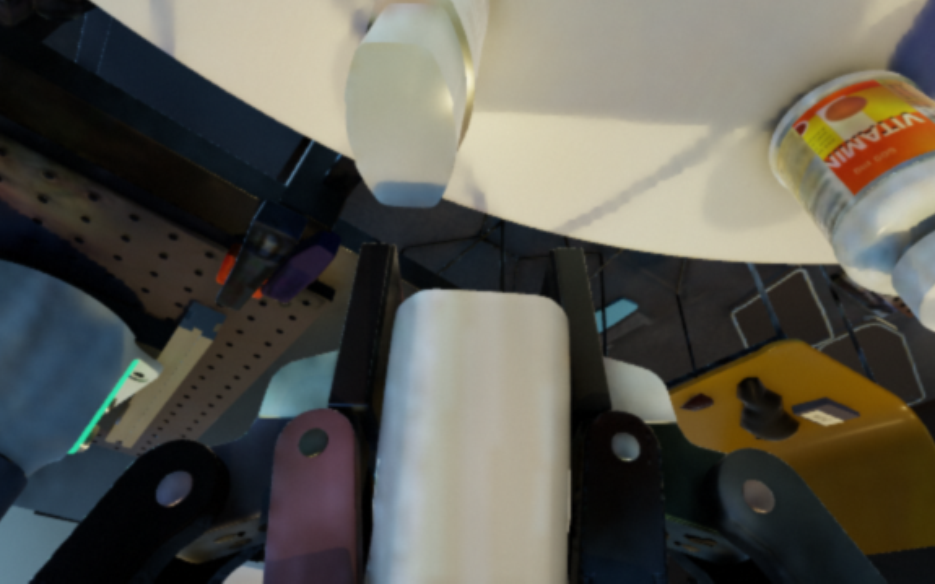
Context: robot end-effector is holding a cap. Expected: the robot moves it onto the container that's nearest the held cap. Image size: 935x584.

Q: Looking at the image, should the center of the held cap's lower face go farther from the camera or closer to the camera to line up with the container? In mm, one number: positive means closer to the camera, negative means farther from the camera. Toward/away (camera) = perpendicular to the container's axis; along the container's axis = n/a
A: +8.9
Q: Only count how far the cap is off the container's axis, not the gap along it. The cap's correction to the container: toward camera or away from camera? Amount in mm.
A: Toward camera, 8.9 mm.
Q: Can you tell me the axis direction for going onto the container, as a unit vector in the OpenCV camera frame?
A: [0.05, -0.68, 0.73]
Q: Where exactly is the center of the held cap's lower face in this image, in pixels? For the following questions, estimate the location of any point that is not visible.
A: [480, 326]
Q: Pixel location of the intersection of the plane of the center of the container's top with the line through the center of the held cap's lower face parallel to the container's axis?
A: [489, 188]
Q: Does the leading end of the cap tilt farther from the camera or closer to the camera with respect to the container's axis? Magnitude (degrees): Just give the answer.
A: 27° closer
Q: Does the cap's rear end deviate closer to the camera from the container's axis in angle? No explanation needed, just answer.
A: No
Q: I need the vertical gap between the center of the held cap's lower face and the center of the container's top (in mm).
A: 42.1
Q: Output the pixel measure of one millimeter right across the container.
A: 4.6
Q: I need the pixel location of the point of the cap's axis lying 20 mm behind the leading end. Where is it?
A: [473, 449]
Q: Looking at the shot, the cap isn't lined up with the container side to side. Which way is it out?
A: Right
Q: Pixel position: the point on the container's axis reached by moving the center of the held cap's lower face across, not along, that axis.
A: [355, 267]
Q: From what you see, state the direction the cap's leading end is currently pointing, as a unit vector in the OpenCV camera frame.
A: [0.06, -0.94, 0.34]
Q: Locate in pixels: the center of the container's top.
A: [402, 135]
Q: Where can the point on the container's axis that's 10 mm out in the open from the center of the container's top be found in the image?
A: [393, 159]
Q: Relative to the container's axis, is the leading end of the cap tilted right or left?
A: Left
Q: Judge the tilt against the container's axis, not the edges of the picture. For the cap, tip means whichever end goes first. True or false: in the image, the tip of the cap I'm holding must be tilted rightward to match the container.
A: True
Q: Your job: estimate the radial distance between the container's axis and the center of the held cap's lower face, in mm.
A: 23.7
